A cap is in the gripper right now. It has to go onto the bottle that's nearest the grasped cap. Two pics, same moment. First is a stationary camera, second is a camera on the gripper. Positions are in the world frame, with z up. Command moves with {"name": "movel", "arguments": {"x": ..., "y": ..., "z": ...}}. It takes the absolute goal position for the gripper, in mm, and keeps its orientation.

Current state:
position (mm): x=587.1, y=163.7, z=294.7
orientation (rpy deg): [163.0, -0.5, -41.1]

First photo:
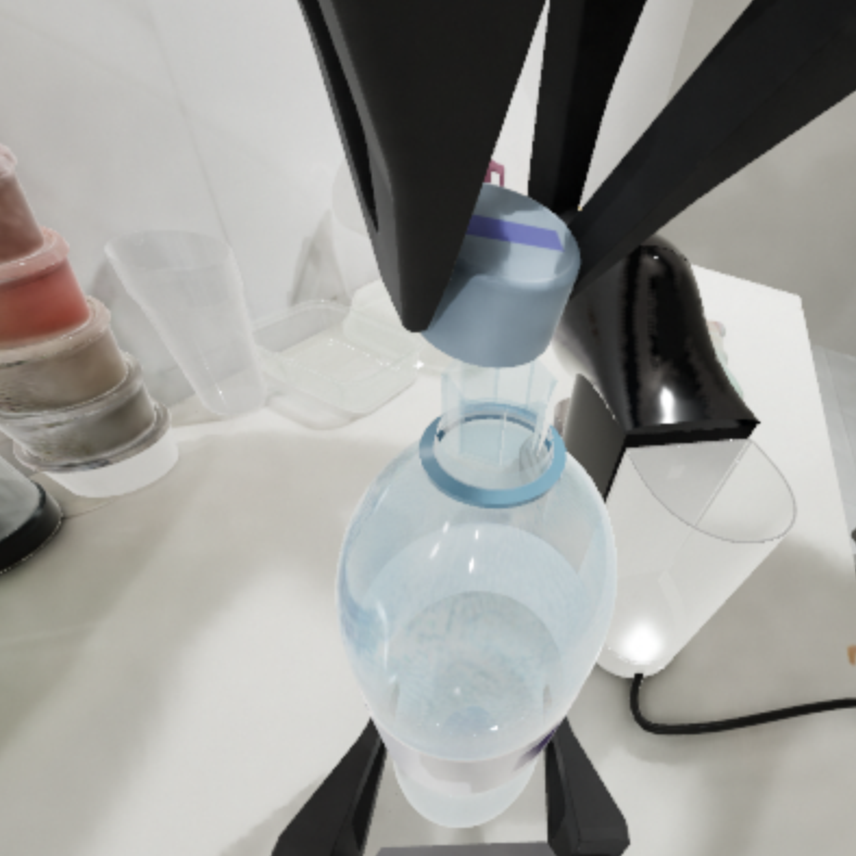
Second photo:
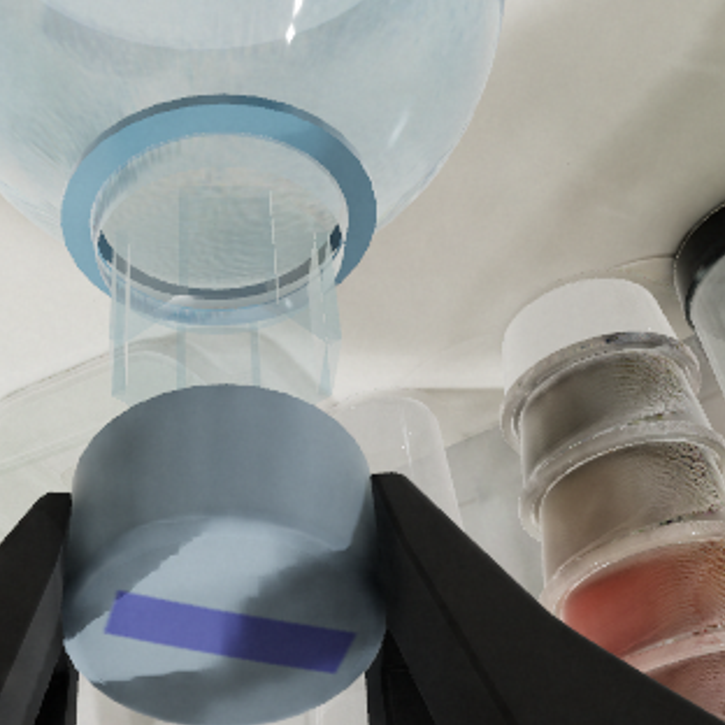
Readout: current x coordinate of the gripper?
587.1 mm

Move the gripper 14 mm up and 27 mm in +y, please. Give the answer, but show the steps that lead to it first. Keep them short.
Now at x=587.1, y=163.7, z=294.7
Move by x=0.0, y=27.0, z=14.0
x: 587.1 + 0.0 = 587.1
y: 163.7 + 27.0 = 190.7
z: 294.7 + 14.0 = 308.7
Answer: {"name": "movel", "arguments": {"x": 587.1, "y": 190.7, "z": 308.7}}
